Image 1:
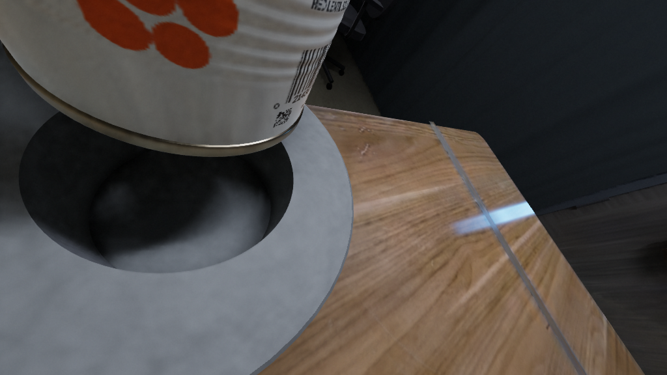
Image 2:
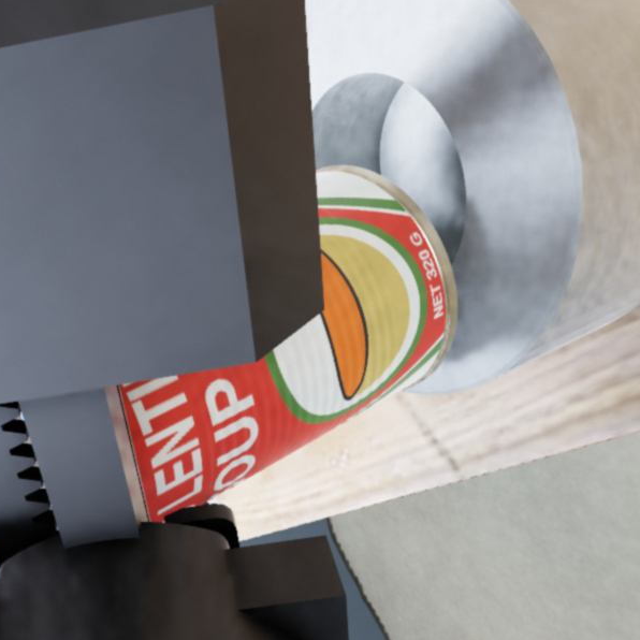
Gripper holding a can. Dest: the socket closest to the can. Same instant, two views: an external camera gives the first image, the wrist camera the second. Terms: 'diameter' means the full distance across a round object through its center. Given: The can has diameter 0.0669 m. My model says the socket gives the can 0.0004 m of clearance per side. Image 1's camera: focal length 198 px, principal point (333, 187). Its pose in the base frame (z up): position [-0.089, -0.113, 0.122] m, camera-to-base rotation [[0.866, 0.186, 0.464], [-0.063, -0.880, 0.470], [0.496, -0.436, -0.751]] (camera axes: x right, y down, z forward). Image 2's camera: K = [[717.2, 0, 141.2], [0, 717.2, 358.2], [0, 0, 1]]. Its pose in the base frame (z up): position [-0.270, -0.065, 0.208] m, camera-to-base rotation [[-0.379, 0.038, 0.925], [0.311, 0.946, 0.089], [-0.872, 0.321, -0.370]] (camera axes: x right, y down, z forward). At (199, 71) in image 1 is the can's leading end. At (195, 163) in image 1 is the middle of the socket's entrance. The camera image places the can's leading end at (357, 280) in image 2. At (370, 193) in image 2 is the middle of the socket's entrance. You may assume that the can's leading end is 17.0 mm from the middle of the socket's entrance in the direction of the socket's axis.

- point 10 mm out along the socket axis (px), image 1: (195, 145)
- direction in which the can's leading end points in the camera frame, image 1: [-0.46, 0.50, 0.73]
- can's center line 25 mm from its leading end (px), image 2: (291, 311)
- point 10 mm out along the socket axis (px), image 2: (345, 201)
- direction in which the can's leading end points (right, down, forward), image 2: [0.84, -0.38, 0.40]
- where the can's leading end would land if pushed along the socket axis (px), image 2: (401, 264)
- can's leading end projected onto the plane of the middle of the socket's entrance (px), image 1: (200, 111)
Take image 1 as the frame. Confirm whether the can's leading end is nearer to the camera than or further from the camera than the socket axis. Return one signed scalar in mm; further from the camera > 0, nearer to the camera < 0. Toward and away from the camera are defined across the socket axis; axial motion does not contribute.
23.0
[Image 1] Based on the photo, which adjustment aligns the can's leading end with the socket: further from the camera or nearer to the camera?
nearer
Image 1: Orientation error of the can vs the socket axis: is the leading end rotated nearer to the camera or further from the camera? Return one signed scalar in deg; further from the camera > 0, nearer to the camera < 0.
-4
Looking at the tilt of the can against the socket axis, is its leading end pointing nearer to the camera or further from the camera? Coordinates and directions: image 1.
nearer
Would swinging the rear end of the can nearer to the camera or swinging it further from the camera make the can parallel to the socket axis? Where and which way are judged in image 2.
further
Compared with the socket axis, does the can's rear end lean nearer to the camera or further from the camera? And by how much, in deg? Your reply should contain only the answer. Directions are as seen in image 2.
2° nearer
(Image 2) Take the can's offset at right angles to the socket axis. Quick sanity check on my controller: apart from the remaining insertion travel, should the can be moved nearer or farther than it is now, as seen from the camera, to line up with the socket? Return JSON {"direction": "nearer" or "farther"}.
{"direction": "farther"}
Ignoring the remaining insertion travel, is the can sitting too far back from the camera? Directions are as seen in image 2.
No.
